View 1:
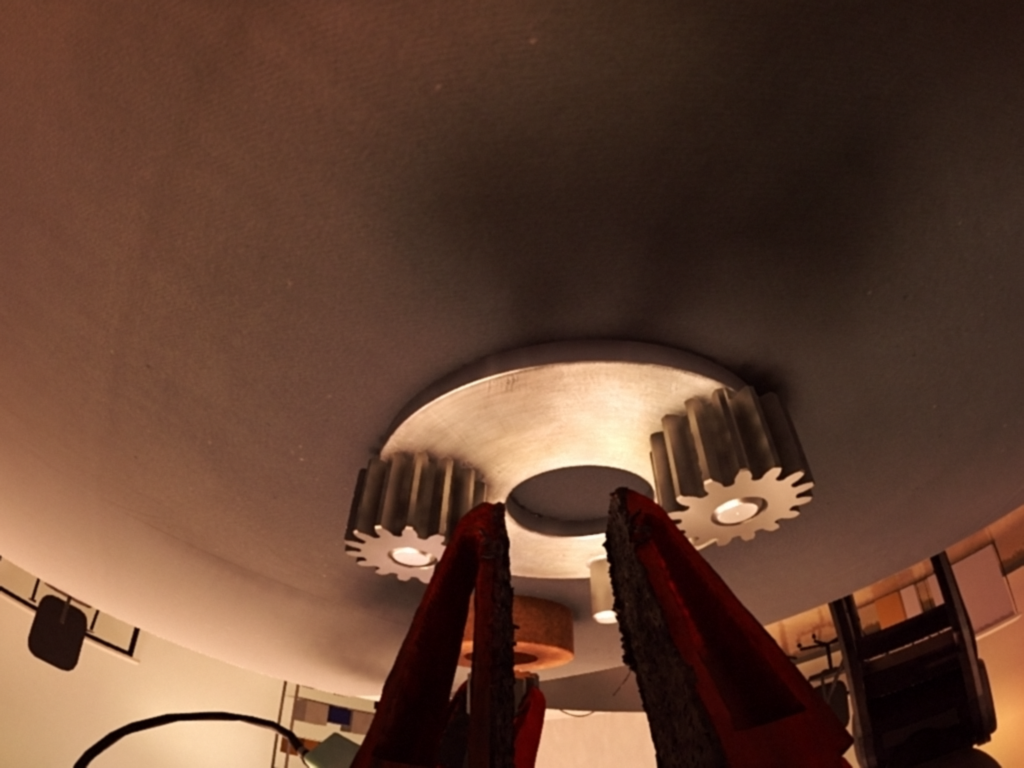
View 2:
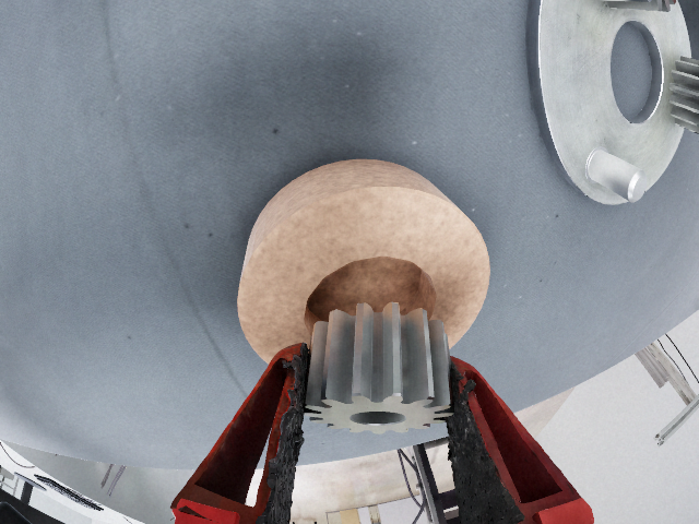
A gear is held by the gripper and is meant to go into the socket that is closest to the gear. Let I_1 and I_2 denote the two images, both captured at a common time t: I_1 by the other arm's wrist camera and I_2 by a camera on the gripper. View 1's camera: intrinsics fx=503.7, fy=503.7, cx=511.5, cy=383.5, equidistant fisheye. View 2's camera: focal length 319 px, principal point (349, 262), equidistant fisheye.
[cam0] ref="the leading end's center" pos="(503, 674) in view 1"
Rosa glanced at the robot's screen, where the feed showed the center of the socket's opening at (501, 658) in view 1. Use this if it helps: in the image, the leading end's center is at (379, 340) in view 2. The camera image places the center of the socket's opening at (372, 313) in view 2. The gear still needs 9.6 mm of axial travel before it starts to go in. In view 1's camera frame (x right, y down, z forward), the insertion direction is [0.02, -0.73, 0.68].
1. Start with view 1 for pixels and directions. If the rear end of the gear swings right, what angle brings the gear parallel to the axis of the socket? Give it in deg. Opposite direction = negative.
-1
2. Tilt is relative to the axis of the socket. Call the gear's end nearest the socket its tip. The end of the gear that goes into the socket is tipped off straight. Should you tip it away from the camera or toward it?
away
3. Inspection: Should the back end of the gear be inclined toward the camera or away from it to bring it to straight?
The back end should be inclined 18° toward the camera.
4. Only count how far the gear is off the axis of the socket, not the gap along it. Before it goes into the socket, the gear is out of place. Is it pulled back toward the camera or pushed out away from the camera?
Pushed out
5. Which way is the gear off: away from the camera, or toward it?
away
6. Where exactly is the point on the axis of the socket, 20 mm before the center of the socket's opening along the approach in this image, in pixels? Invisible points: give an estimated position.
(499, 690)
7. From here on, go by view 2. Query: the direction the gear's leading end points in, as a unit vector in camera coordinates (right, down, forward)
[0.06, -0.73, 0.68]
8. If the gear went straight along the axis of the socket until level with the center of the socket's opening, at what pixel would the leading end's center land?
(372, 319)
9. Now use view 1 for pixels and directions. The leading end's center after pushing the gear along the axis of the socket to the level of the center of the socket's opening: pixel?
(503, 659)
